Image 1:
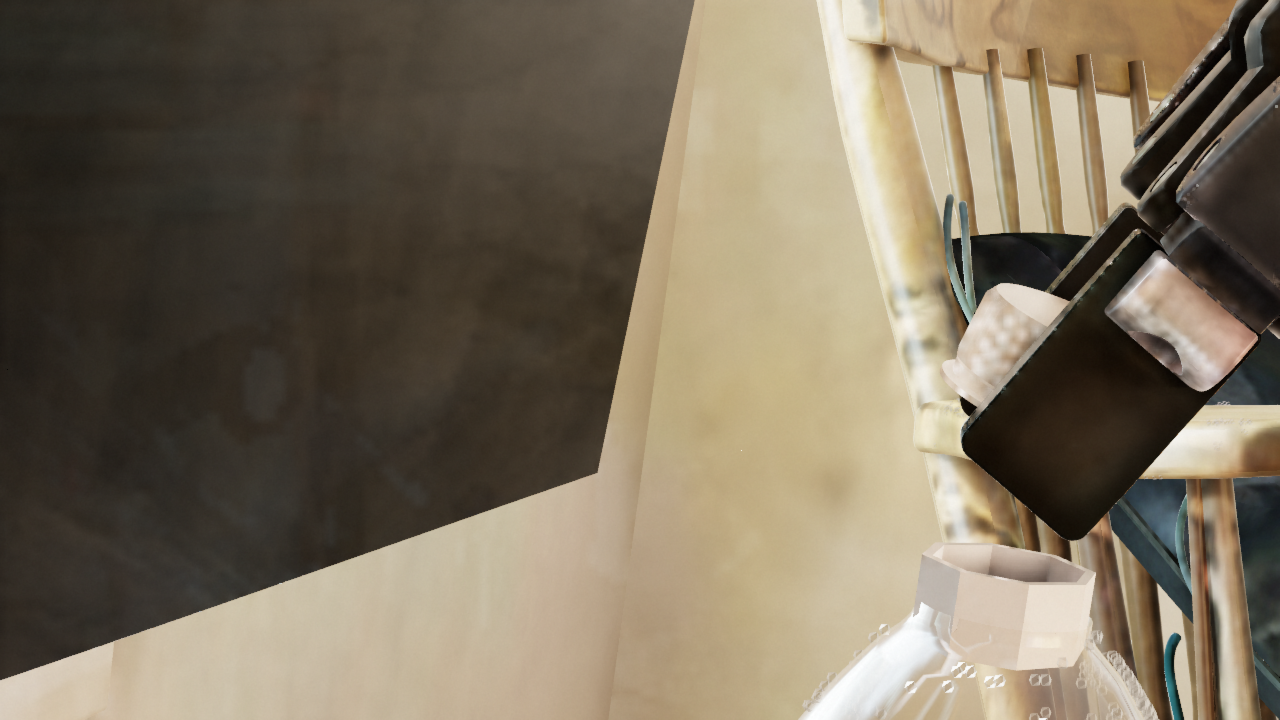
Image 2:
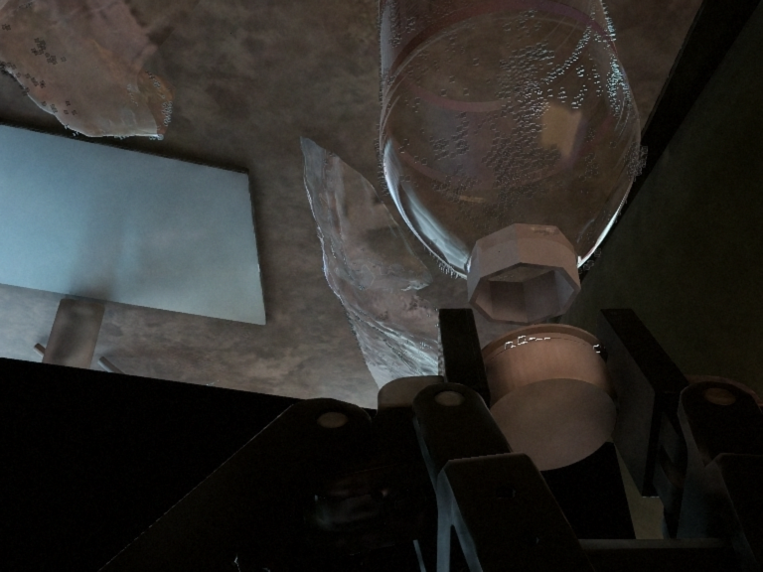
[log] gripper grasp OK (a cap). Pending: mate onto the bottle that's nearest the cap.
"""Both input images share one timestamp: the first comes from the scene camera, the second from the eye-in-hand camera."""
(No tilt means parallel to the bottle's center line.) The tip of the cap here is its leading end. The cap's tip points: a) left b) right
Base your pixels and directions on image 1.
a

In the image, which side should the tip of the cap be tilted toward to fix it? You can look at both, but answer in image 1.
Right

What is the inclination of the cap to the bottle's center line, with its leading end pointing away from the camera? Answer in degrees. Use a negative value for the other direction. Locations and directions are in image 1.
3

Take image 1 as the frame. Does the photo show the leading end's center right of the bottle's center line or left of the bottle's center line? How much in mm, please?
0.9 mm right

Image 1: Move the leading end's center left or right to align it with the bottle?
left
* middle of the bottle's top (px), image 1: [1009, 563]
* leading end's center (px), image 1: [1038, 416]
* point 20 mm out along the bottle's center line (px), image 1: [1030, 423]
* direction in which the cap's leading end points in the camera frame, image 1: [-0.38, 0.89, 0.24]
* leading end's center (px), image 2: [536, 376]
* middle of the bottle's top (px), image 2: [523, 296]
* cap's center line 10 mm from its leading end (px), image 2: [547, 412]
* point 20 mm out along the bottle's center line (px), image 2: [533, 373]
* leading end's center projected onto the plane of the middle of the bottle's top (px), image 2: [525, 293]
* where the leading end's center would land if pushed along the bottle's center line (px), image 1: [1015, 564]
